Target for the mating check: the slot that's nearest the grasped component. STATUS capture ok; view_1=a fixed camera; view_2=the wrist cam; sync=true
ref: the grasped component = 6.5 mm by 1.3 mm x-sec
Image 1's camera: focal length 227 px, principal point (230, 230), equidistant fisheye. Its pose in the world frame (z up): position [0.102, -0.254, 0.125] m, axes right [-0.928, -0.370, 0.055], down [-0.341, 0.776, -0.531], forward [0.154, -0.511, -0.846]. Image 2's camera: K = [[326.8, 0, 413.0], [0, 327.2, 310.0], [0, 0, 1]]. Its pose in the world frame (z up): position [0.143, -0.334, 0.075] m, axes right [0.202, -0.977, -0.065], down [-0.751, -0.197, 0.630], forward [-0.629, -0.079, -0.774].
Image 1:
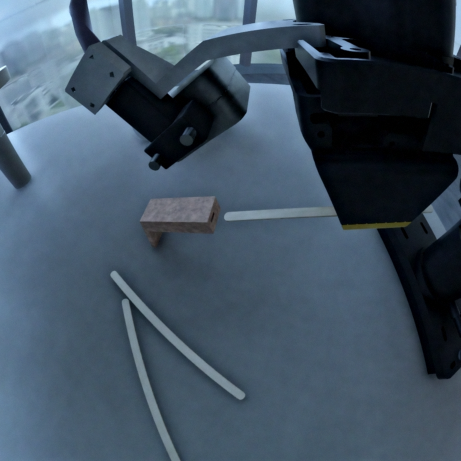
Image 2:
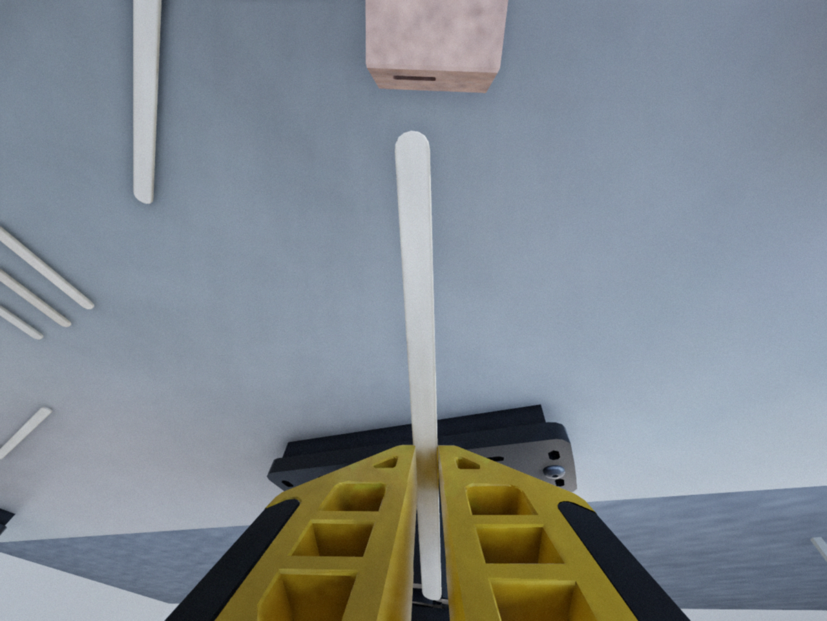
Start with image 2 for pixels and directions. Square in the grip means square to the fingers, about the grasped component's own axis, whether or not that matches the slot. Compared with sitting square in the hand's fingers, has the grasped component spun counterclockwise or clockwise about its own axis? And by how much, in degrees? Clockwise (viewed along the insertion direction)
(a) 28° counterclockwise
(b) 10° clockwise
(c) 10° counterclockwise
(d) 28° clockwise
c
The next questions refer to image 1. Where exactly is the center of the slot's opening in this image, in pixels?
(212, 217)
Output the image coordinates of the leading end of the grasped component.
(224, 217)
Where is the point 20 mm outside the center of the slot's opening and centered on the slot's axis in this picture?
(242, 217)
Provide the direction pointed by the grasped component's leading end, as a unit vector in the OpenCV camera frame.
[-0.97, 0.04, 0.26]
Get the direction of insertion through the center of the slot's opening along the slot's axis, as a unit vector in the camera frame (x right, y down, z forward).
[-0.95, -0.03, 0.32]
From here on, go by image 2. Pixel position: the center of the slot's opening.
(414, 78)
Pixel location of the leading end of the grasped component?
(411, 131)
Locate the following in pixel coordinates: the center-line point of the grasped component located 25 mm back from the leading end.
(417, 266)
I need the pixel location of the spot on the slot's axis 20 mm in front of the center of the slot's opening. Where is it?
(409, 200)
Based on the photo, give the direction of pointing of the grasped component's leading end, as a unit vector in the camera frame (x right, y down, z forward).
[-0.05, -0.93, -0.37]
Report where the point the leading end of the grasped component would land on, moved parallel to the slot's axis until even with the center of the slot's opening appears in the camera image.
(413, 77)
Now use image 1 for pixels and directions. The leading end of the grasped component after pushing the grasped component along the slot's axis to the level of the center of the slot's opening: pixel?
(212, 217)
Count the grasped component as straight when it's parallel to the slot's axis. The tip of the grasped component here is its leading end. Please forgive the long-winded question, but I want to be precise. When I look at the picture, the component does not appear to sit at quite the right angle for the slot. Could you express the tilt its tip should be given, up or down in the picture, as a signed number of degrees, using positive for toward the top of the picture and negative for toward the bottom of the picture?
+4°
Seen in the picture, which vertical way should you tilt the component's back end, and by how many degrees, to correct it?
Down, 4°
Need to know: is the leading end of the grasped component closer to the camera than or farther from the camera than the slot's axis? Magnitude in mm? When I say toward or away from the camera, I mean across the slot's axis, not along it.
0.4 mm closer
